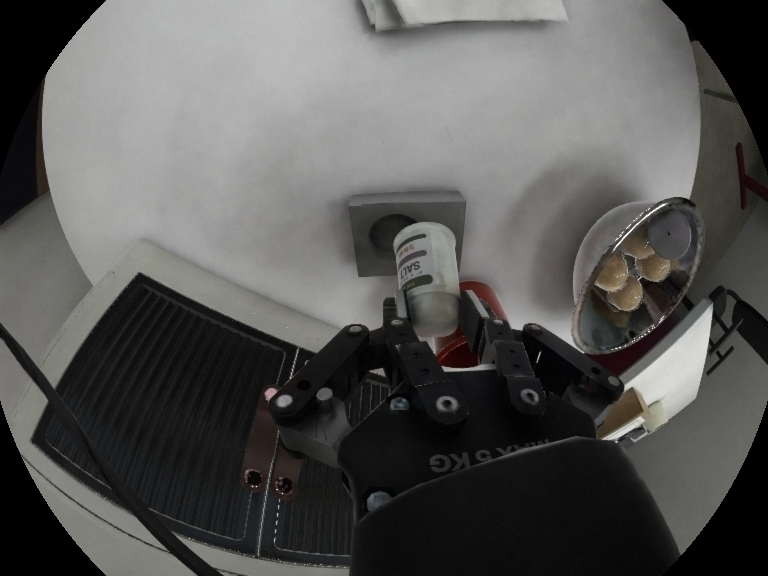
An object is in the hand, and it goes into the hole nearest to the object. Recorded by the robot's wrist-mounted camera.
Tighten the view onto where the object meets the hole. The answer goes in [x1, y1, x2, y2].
[320, 200, 560, 440]
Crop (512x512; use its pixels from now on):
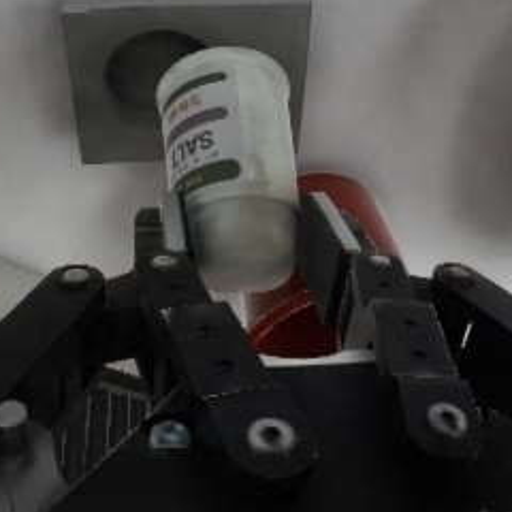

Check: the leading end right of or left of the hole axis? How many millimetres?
Right, 21.0 mm

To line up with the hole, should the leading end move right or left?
Left

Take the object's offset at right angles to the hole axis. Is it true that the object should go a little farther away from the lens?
Yes

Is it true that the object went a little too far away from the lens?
No

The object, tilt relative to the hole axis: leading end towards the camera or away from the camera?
Towards

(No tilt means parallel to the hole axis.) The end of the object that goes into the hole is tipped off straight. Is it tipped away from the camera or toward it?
toward
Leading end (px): [222, 91]
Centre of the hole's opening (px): [161, 85]
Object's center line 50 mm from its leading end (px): [239, 224]
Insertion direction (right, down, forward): [0.00, -0.62, 0.78]
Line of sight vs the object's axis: 50°
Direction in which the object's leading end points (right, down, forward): [-0.02, -0.86, 0.52]
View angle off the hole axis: 29°
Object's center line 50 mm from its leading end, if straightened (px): [244, 183]
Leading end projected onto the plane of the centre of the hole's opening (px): [215, 62]
